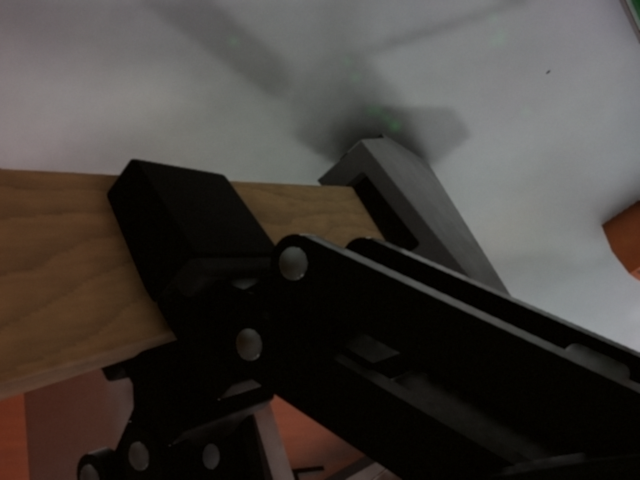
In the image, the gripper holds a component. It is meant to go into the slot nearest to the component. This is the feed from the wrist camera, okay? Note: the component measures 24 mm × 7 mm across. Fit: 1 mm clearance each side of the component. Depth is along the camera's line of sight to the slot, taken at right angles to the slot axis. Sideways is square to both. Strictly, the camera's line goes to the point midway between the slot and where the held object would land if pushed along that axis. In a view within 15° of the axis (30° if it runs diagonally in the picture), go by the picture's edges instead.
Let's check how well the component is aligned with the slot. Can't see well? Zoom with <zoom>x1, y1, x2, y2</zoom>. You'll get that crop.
<zoom>230, 120, 490, 380</zoom>
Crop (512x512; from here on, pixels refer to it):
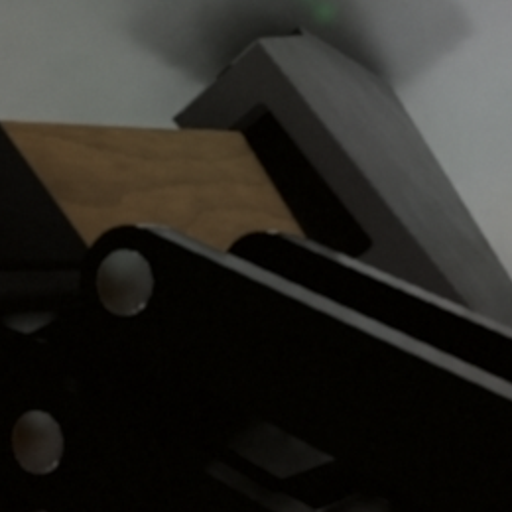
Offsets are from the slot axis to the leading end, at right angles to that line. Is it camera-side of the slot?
No.
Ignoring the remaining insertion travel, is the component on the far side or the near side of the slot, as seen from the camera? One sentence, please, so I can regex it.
It is on the far side.
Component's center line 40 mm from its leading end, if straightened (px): (129, 286)
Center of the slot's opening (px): (294, 190)
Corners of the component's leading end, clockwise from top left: (200, 159), (240, 129), (335, 282), (292, 310)
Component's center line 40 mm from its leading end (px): (112, 238)
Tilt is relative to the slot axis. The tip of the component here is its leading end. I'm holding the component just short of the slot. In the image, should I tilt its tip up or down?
Up
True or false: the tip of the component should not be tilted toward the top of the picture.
False
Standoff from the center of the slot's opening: 12.1 mm
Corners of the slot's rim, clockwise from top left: (216, 138), (261, 99), (375, 244), (327, 281)
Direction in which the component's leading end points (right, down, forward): [0.46, -0.06, 0.89]
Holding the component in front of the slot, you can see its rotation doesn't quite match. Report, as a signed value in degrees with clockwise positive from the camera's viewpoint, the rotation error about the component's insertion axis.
+3.9 degrees
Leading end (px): (266, 219)
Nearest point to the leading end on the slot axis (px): (265, 203)
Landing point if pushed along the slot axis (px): (295, 205)
